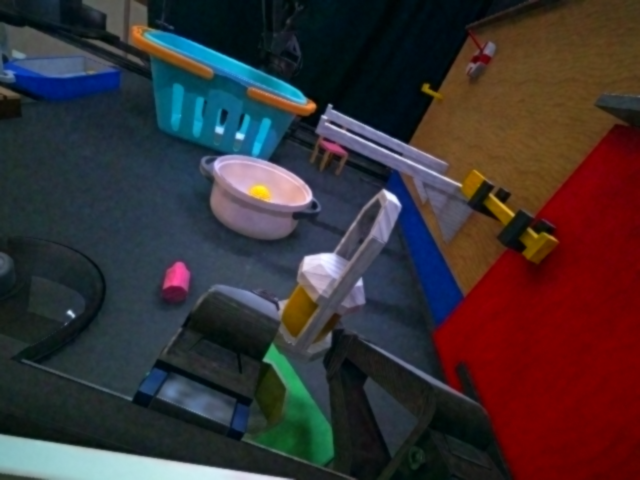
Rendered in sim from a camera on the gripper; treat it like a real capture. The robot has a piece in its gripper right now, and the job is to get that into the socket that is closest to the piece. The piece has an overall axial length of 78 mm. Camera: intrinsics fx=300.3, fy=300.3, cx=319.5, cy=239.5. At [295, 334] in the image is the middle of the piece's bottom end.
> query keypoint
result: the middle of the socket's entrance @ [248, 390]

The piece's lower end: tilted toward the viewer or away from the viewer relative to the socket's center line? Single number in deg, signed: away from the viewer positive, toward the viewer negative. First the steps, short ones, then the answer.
If it were straight, the piece would be seen about 44° from end-on
It's seen about 50° from end-on
Its top leans 50 - 44 = 6° away from the viewer, so its lower end points toward the viewer
Final answer: -6
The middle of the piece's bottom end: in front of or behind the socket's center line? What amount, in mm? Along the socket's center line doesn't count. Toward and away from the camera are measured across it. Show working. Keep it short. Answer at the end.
Lower end at [295, 334], socket at [248, 390]
Gap along the axis ≈ 29.9 mm
Pushed straight in, it lands at [275, 371]
Its miss has a component of 30.3 px away from the viewer
Scale that way ≈ 1.84 px/mm
Offset = 30.3 / 1.84 = 16.5 mm
Final answer: 16.5 mm behind
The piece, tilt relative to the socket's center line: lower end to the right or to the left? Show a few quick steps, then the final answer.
Lower end at [295, 334]
50 mm back along its center line: [352, 254]
If it were straight, that would be at [339, 252]
The difference has a component of 12.0 px to the right
At about 2.5 px/mm, that's 12.0 / 2.5 = 4.8 mm
Its top leans asin(4.8 / 50) = 6° that way, so its lower end points to the left
Final answer: Left
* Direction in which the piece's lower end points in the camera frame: [-0.49, 0.78, 0.40]
